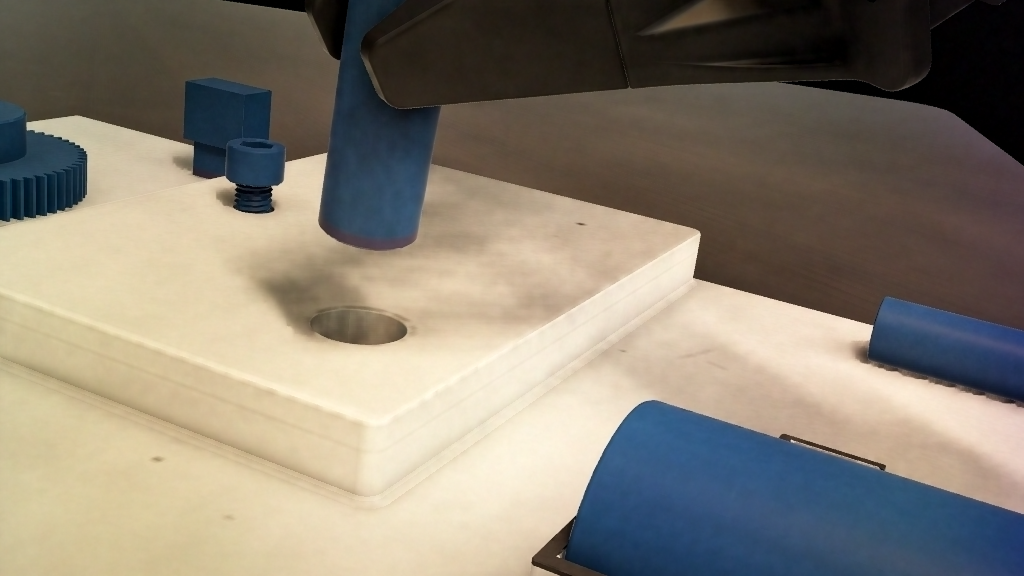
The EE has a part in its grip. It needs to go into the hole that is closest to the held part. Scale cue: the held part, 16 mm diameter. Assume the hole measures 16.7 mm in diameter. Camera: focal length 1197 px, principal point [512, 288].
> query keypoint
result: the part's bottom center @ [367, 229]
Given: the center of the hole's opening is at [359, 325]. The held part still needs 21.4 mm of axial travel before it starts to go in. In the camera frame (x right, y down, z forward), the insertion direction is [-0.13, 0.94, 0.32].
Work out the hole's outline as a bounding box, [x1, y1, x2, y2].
[310, 308, 406, 344]
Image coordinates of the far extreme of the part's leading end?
[370, 209]
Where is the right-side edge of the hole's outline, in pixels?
[407, 329]
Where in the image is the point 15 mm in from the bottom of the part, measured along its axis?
[381, 142]
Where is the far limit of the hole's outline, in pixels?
[360, 309]
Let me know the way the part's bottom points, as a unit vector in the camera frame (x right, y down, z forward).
[-0.20, 0.87, 0.44]
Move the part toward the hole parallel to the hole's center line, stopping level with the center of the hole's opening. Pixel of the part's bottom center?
[356, 352]
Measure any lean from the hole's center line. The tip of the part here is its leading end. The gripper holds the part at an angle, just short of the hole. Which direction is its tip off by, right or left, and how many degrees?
Left, 4 degrees
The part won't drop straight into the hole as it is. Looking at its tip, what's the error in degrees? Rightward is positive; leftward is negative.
-4°
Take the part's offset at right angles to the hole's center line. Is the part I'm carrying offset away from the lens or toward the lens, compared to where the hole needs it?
It's offset toward the lens.
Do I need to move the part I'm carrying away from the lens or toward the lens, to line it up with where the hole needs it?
I need to move it away from the lens.
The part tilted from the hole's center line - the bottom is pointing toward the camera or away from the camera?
Away
